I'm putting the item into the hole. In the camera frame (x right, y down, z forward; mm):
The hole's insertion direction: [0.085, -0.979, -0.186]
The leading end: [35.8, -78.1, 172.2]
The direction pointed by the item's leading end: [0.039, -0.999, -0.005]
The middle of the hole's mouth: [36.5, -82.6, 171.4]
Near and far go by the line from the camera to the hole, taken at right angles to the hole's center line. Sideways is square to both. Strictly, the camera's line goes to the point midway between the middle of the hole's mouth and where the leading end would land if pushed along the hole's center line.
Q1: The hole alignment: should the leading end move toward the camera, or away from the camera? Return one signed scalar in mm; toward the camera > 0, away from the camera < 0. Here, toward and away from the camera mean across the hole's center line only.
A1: -0.1
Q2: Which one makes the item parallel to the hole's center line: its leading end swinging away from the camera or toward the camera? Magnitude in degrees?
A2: Toward, 10°
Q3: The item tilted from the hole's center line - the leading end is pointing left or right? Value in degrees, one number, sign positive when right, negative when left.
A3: -4
